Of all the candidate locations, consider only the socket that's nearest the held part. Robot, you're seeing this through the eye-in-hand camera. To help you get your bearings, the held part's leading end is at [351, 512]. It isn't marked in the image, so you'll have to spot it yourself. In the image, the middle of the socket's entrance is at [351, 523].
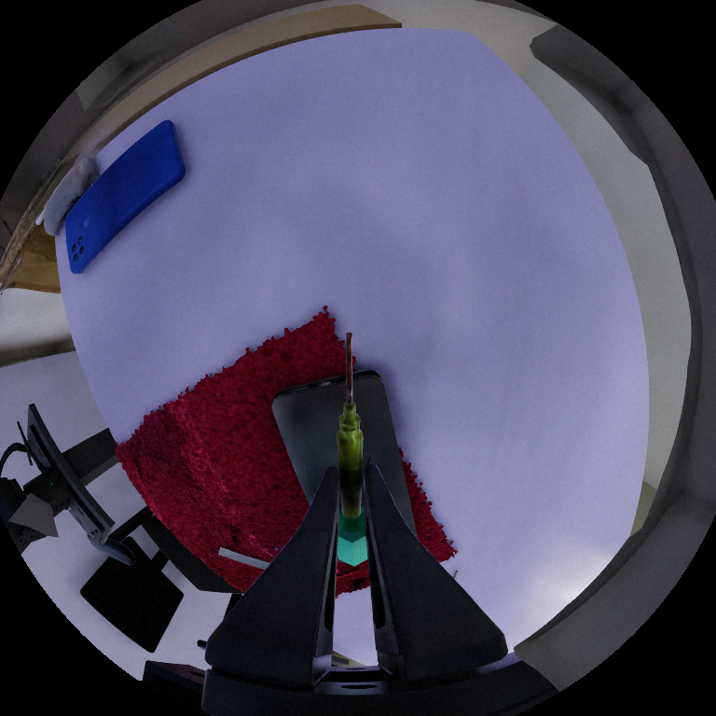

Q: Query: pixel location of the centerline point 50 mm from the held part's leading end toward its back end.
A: [349, 428]

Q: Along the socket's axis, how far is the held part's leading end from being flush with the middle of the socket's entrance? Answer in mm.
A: 12 mm

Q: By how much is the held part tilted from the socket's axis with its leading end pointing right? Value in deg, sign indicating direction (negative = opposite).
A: -1

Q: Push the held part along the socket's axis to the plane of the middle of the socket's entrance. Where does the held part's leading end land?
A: [352, 522]

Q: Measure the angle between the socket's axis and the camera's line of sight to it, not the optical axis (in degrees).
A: 25°

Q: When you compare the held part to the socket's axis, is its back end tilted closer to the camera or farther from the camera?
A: Farther

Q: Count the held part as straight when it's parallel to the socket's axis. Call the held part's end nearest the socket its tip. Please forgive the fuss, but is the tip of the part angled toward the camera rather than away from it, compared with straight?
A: Yes

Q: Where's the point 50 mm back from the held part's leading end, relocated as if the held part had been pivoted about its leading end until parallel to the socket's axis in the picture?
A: [347, 439]
